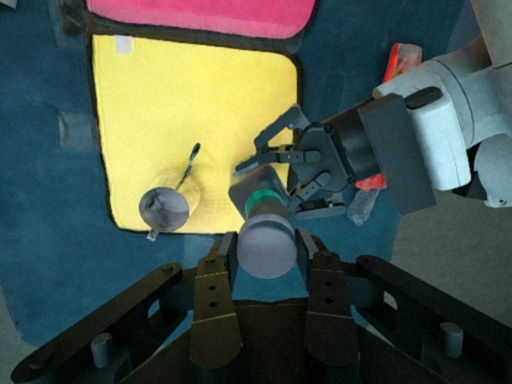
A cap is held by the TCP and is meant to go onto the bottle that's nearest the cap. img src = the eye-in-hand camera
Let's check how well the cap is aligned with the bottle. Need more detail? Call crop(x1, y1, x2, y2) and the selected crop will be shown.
crop(210, 180, 320, 290)
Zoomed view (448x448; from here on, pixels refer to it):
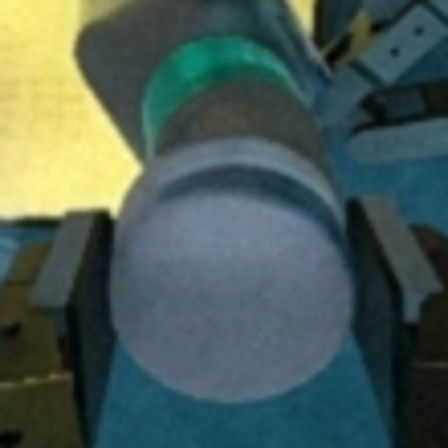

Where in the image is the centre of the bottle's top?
[259, 216]

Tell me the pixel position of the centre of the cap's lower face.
[229, 236]

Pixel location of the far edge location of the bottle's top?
[280, 285]

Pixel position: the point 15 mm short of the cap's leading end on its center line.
[231, 284]

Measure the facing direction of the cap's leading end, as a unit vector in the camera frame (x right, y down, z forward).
[0.02, -0.33, 0.94]

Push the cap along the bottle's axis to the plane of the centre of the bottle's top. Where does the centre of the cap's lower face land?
[219, 198]

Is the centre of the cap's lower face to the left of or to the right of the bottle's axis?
left

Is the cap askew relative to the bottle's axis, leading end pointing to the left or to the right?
right

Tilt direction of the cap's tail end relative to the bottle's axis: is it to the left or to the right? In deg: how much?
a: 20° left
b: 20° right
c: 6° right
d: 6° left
d

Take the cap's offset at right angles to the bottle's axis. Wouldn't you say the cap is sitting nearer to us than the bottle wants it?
Yes

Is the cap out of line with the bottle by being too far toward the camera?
Yes
